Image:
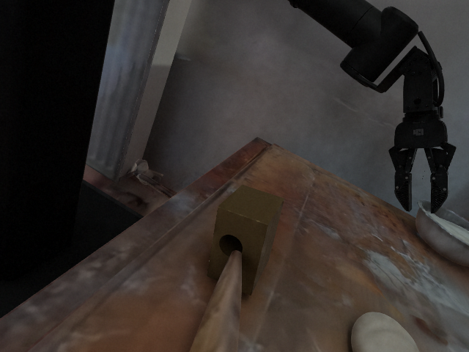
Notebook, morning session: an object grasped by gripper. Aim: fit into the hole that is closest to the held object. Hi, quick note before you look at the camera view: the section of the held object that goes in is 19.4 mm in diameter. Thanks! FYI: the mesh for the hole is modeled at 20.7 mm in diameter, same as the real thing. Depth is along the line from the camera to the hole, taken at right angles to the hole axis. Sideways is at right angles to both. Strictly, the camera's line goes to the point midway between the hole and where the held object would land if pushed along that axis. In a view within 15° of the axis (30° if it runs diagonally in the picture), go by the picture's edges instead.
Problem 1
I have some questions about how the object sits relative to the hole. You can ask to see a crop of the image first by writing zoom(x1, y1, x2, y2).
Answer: zoom(160, 210, 290, 340)
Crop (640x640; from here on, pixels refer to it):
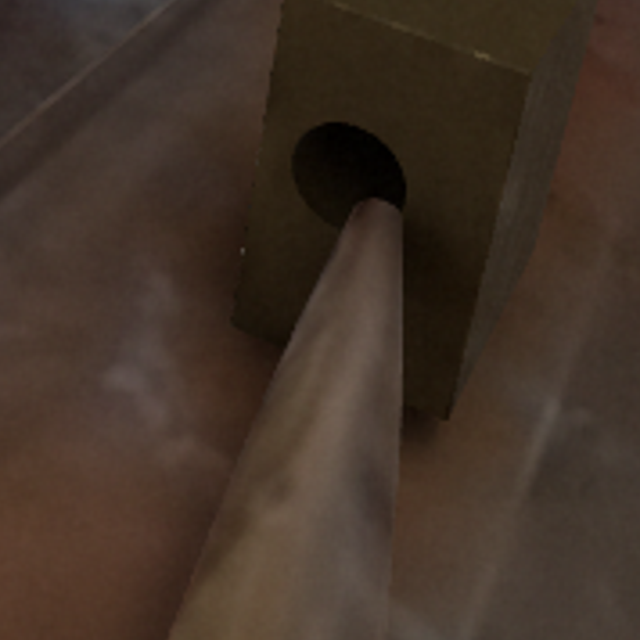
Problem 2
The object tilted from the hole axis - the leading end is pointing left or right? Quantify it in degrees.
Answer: 16 degrees left
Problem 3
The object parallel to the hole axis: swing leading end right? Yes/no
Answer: Yes
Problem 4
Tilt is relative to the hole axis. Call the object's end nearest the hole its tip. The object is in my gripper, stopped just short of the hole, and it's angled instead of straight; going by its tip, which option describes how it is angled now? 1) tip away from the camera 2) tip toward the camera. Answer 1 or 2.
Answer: 2
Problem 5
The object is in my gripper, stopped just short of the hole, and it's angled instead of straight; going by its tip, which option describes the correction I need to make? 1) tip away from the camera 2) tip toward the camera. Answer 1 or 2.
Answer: 1
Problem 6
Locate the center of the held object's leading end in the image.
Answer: [379, 209]
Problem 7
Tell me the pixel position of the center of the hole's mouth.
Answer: [348, 178]
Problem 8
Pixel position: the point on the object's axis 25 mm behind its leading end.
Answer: [351, 329]
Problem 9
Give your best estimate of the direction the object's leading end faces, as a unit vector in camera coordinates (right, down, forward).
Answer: [0.18, -0.50, 0.85]
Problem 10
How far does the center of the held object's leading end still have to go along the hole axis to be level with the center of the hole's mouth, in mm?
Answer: 0 mm
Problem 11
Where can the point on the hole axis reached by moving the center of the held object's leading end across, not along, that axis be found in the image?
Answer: [347, 179]
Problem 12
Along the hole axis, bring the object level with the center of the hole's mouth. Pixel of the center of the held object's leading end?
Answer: [380, 208]
